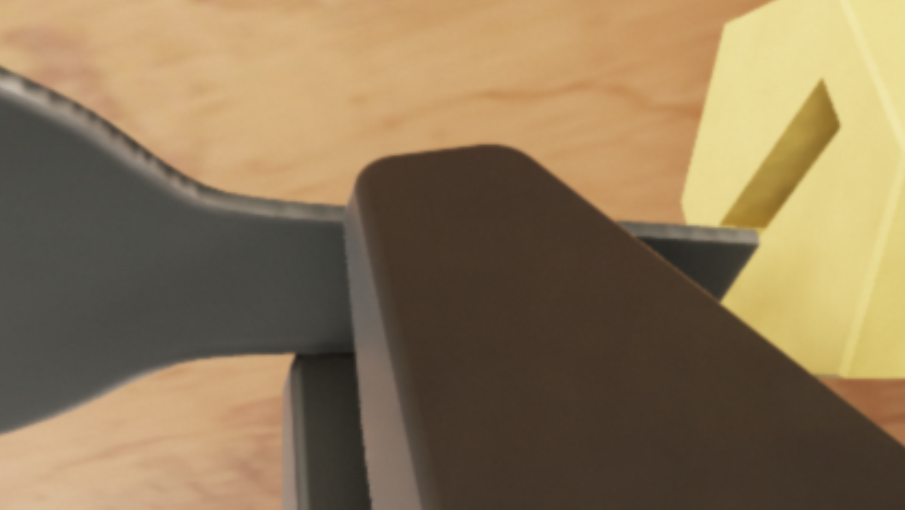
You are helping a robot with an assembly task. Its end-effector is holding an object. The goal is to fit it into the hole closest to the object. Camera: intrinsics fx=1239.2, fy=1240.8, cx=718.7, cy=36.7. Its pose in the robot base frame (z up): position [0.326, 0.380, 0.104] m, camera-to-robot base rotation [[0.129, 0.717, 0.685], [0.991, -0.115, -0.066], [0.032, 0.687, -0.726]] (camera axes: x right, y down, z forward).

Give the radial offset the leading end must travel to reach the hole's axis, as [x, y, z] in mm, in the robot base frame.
[-3.7, 0.1, -7.9]
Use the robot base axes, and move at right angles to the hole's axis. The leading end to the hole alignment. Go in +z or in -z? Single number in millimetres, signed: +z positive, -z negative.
-7.9
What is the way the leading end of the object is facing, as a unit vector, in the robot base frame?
[0.46, 0.87, -0.20]
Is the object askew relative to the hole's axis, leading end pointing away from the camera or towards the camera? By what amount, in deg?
3° towards
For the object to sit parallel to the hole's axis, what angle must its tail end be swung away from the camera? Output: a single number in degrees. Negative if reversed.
-3
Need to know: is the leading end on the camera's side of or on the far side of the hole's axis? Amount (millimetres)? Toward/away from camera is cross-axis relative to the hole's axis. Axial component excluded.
2.2 mm to the camera's side
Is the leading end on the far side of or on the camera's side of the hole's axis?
camera's side
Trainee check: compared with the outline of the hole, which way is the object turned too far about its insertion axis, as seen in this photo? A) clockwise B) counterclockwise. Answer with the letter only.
A
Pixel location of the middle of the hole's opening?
[775, 180]
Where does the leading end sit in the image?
[723, 288]
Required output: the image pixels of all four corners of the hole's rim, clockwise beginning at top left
[822, 76], [841, 126], [731, 274], [718, 225]
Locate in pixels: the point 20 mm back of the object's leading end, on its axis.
[457, 286]
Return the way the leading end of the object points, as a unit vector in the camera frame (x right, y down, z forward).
[0.91, 0.09, 0.40]
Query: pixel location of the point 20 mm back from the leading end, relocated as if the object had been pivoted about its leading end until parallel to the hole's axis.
[462, 281]
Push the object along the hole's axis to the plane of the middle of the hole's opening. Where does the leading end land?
[784, 290]
